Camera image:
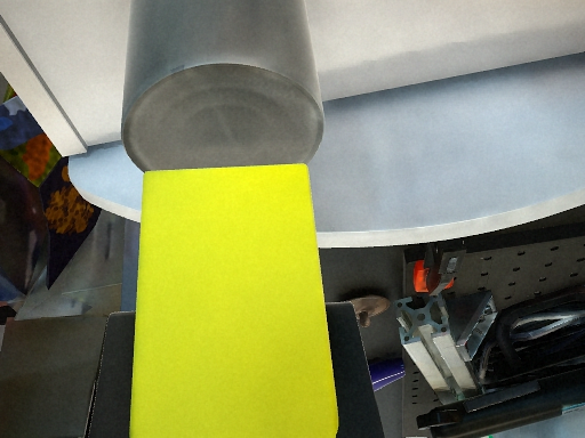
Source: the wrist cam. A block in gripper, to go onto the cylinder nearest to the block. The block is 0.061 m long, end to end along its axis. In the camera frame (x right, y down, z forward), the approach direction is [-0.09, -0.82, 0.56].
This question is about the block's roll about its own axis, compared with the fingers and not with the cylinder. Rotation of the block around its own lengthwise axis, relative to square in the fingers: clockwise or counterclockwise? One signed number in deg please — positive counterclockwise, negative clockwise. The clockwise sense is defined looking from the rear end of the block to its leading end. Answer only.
0
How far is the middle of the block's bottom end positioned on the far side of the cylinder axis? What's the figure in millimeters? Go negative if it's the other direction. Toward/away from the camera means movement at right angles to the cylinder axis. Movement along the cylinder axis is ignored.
-1.7
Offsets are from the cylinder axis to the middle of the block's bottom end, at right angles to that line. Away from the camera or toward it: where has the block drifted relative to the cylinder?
Toward it
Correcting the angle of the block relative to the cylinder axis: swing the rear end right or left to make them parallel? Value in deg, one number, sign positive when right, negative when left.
1
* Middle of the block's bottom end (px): [230, 211]
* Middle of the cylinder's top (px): [224, 136]
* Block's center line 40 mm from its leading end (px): [237, 411]
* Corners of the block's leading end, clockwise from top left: [142, 169], [308, 161], [302, 247], [164, 254]
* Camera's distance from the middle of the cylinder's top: 14.9 cm
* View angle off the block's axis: 55 degrees
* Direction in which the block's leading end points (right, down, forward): [-0.08, -0.82, 0.56]
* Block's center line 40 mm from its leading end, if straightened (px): [239, 410]
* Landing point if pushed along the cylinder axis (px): [226, 131]
